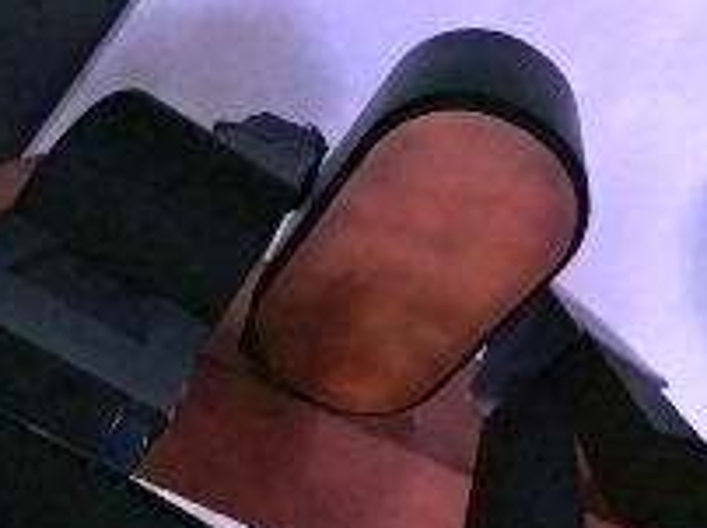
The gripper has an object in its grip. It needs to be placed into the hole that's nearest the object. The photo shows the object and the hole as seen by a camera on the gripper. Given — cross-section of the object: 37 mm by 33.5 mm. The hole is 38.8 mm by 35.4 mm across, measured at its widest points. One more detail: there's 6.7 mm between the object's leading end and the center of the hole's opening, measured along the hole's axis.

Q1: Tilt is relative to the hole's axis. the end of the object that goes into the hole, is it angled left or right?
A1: left
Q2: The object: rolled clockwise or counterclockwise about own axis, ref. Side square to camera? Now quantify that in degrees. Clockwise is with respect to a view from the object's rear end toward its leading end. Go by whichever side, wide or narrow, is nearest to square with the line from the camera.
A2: 14 deg counterclockwise
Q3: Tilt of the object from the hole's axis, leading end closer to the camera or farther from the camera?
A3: Farther
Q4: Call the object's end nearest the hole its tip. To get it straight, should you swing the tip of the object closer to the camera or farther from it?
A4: closer
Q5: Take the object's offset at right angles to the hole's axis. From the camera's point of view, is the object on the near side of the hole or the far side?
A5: The near side.
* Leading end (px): [320, 338]
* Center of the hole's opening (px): [326, 358]
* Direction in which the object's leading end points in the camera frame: [-0.51, 0.71, 0.48]
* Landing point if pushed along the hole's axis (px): [305, 367]
